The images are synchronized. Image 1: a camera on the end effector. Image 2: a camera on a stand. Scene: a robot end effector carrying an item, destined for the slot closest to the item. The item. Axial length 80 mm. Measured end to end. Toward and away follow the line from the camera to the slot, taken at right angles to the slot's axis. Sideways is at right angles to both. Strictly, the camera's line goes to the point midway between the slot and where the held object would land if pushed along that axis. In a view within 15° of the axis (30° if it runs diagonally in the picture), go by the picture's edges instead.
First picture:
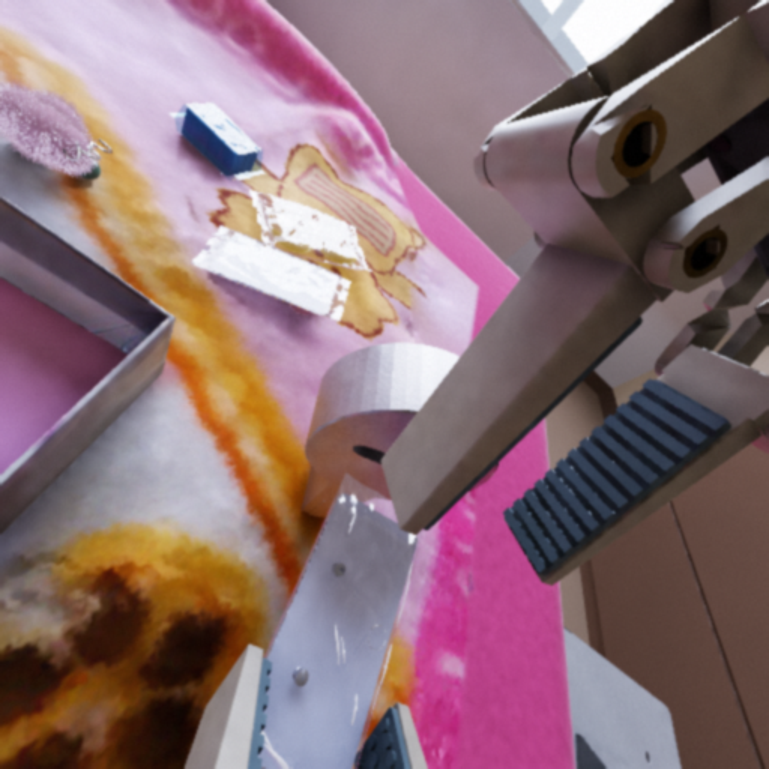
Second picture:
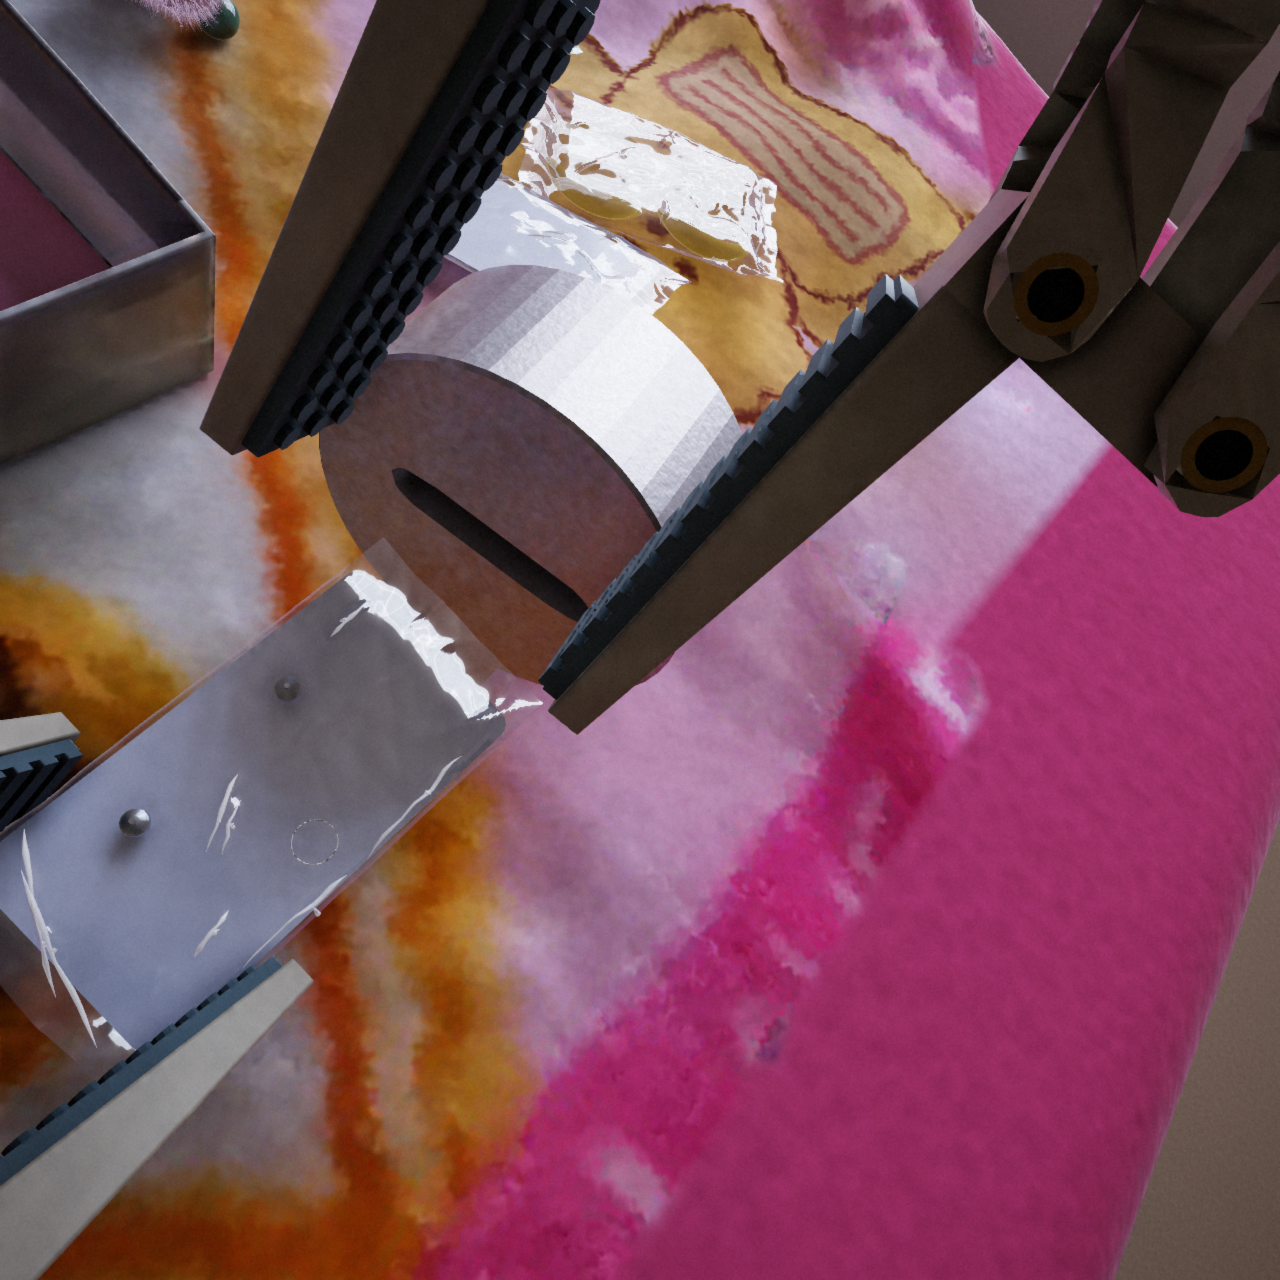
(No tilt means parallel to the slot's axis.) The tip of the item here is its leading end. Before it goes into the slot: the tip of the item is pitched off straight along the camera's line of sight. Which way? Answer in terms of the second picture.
Toward the lens
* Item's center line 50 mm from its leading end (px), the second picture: (206, 835)
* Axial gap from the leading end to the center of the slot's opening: 7.8 mm
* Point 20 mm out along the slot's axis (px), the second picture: (419, 631)
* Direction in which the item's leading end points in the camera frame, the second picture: [0.67, -0.63, 0.40]
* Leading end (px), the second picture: (463, 620)
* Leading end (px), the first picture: (387, 497)
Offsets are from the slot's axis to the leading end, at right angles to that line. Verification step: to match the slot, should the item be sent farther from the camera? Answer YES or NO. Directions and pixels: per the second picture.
NO
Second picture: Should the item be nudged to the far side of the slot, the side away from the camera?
No
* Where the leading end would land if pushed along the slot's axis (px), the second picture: (489, 589)
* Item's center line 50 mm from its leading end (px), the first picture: (328, 659)
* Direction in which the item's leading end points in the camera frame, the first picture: [0.34, -0.77, 0.54]
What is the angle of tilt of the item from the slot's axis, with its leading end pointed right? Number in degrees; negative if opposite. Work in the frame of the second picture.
10
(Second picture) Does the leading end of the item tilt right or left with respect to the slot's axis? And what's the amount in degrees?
Right, 10°
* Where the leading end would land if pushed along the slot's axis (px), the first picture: (389, 477)
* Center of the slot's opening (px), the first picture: (400, 465)
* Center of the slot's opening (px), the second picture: (492, 547)
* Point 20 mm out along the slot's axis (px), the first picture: (397, 523)
